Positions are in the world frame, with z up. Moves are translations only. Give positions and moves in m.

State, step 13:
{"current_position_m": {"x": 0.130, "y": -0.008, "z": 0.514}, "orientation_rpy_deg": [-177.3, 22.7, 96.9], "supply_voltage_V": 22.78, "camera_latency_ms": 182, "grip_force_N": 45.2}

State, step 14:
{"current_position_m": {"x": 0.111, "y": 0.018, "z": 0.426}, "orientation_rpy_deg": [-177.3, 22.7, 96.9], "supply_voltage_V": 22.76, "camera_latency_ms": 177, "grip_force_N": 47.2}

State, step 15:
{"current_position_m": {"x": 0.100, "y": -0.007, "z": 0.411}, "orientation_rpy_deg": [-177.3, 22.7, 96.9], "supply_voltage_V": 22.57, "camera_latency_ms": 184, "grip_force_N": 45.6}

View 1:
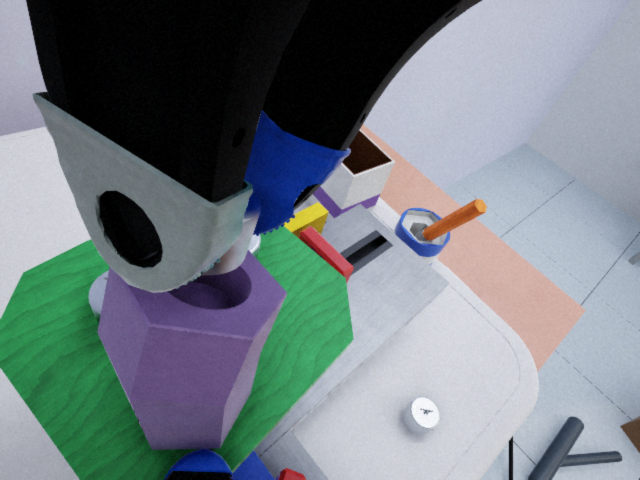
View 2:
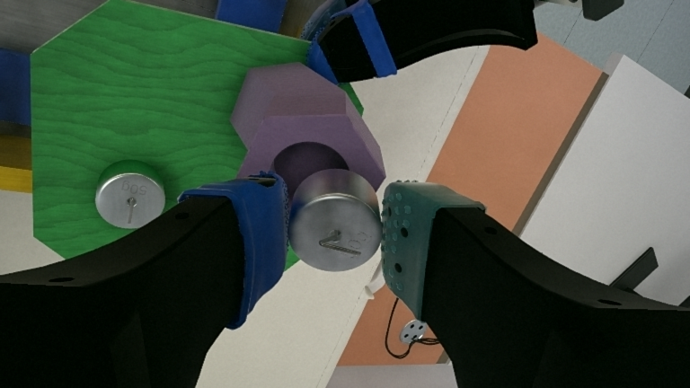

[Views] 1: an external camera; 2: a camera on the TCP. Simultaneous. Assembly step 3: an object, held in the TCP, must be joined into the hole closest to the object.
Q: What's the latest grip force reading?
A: 45.6 N

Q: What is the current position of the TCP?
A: {"x": 0.100, "y": -0.007, "z": 0.411}

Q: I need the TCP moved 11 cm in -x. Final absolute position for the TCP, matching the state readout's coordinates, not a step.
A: {"x": -0.010, "y": -0.007, "z": 0.411}
